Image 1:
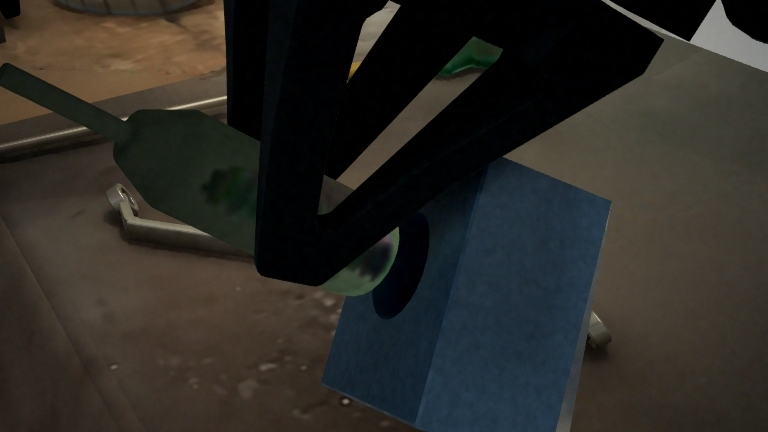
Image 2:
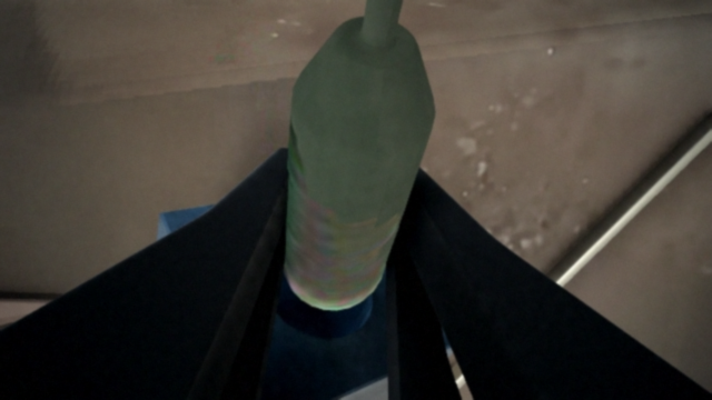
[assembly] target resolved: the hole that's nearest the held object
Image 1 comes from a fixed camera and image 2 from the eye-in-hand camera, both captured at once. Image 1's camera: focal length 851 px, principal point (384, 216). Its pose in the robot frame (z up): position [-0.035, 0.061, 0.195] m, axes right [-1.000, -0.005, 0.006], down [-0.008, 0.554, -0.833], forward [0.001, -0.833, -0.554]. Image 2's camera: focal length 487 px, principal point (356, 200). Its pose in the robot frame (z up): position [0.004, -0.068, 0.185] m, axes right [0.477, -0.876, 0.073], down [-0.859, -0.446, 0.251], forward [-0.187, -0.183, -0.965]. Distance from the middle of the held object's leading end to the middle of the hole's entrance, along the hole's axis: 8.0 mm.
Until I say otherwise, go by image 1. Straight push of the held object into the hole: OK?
Not yet. Tilt the held object's back end 6 deg down in the image and 15 deg farther from the camera, pivoting on its leading end. Then slide it straight in.
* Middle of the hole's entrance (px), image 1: (399, 264)
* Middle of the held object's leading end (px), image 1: (367, 253)
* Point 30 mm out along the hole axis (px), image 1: (275, 223)
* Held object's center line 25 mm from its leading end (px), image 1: (278, 209)
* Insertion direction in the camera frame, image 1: [0.87, 0.31, 0.38]
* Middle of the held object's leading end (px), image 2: (331, 268)
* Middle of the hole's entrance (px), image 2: (320, 289)
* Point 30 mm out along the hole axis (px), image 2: (363, 196)
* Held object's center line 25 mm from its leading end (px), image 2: (344, 202)
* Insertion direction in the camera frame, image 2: [-0.32, 0.70, 0.64]
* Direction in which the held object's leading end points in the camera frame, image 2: [-0.13, 0.58, 0.80]
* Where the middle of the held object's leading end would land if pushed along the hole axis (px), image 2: (321, 289)
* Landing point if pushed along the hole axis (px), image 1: (399, 263)
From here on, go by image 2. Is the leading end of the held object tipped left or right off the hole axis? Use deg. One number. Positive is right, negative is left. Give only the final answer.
7
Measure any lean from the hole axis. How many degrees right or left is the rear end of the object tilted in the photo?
7° left.
